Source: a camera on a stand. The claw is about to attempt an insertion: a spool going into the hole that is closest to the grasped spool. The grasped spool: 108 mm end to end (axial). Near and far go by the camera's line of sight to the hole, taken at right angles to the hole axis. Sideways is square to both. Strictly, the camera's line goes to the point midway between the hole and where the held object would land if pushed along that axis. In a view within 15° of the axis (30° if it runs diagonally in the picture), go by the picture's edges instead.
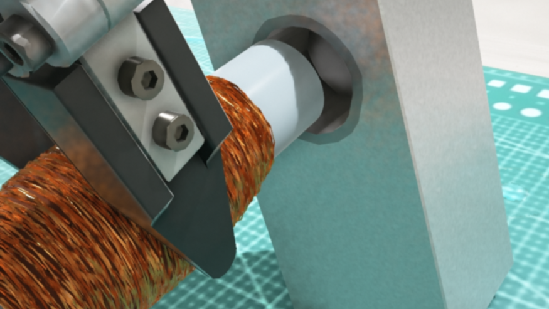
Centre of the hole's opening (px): (303, 81)
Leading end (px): (283, 84)
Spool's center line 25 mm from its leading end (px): (219, 134)
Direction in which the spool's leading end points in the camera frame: [0.55, -0.53, 0.64]
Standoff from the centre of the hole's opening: 4.1 mm
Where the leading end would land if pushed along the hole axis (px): (292, 78)
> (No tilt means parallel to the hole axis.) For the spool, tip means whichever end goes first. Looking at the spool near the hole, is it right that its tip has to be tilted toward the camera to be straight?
No
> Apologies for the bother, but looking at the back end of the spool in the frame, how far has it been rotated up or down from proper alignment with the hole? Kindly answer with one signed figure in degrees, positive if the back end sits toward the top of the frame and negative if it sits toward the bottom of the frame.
-4°
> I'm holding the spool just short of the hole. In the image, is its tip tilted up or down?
Up
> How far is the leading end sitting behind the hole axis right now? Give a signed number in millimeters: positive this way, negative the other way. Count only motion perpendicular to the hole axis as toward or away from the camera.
2.6
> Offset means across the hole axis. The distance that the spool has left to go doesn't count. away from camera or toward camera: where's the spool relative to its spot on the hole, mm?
away from camera, 2.6 mm
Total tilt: 5°
